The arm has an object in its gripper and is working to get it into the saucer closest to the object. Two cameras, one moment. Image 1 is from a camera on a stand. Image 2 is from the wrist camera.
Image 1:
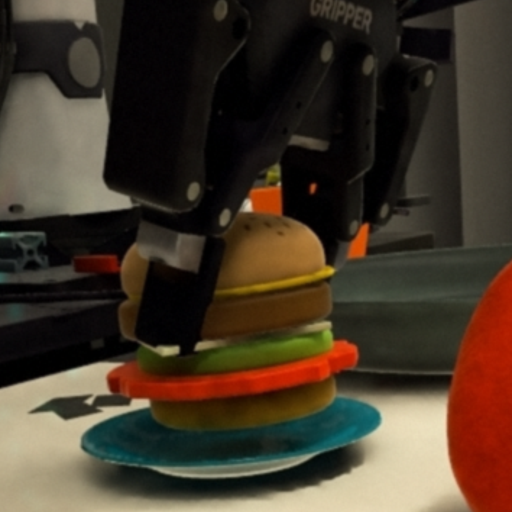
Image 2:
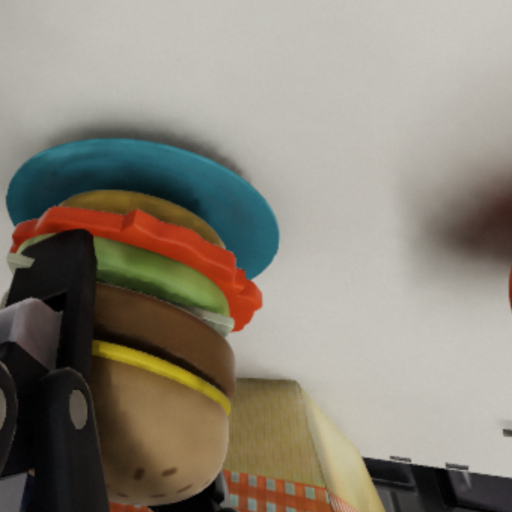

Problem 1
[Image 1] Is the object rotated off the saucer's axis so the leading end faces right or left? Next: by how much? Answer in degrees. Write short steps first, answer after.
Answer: Leading end at (243, 412)
50 mm back along its center line: (228, 261)
If it were straight, that would be at (232, 261)
The difference has a component of 3.2 px left
At about 3.08 px/mm, that's 3.2 / 3.08 = 1.0 mm
Its back end leans asin(1.0 / 50) = 1° that way, so its leading end points right
Final answer: right, 1 degree
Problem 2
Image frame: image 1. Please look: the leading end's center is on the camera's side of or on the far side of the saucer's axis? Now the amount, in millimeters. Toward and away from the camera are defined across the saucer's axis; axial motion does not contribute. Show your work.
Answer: Image 1: leading end at (243, 412), saucer at (230, 424)
Image 2: leading end at (136, 238), saucer at (136, 237)
Let g be the gap along the axis, d the offset away from image 1's camera, and s the offset to the right in image 1
s ≈ 4.8 mm
In image 1 it looks 3.6 mm out along the axis: 0.98 g + 0.22 d = 3.6
In image 2 it looks -0.1 mm across the axis (right is positive): -0.94 d + 0.34 s = -0.1
Solving: g = 3.3 mm, d = 1.8 mm
Final answer: far side, 1.8 mm
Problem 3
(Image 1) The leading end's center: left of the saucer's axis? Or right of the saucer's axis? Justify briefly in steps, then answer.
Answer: Leading end at (243, 412), saucer at (230, 424)
Gap along the axis ≈ 3.3 mm
Pushed straight in, it lands at (244, 422)
Its miss has a component of 14.6 px right
Scale that way ≈ 3.01 px/mm
Offset = 14.6 / 3.01 = 4.9 mm
Final answer: right
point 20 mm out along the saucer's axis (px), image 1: (225, 365)
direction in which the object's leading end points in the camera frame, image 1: [0.10, 0.98, 0.16]
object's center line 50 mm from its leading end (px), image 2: (100, 411)
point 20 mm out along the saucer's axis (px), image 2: (127, 291)
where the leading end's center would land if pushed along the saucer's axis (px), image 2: (137, 230)
